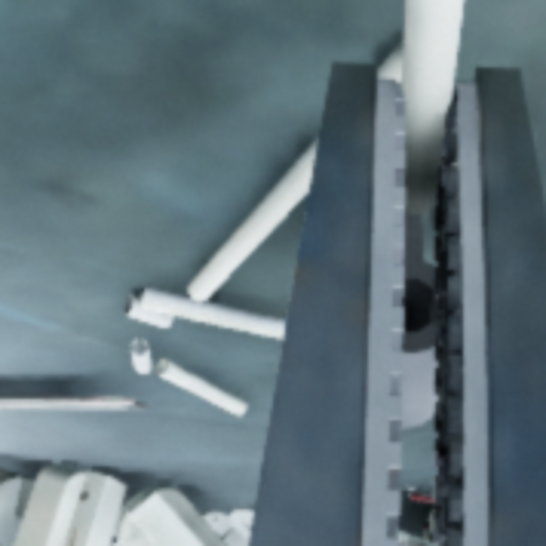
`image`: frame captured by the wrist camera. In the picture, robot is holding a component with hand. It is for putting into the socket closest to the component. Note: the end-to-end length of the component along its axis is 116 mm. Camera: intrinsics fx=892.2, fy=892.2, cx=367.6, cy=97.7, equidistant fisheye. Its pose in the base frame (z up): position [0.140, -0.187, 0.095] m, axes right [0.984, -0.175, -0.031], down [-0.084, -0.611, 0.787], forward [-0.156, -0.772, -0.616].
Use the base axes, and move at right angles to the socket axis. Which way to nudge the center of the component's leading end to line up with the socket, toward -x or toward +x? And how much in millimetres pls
0.0 mm

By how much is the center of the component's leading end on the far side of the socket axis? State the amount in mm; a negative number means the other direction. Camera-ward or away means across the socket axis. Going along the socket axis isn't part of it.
-3.6

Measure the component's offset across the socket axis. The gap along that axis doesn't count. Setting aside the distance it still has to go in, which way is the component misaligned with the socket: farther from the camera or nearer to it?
Nearer

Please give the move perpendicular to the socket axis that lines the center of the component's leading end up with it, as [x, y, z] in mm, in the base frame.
[0.0, 0.0, -3.6]

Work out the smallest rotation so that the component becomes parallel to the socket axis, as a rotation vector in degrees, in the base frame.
[1, 0, 1]

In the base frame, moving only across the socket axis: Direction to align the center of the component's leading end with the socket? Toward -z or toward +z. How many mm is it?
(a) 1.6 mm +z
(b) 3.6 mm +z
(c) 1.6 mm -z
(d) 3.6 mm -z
d
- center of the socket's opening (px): (407, 304)
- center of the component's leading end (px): (416, 196)
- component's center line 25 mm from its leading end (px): (429, 61)
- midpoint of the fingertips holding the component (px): (420, 149)
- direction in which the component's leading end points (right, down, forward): [-0.01, 0.62, 0.78]
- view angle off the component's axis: 32°
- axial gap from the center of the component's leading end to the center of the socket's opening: 39.2 mm
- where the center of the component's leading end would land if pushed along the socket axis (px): (407, 324)
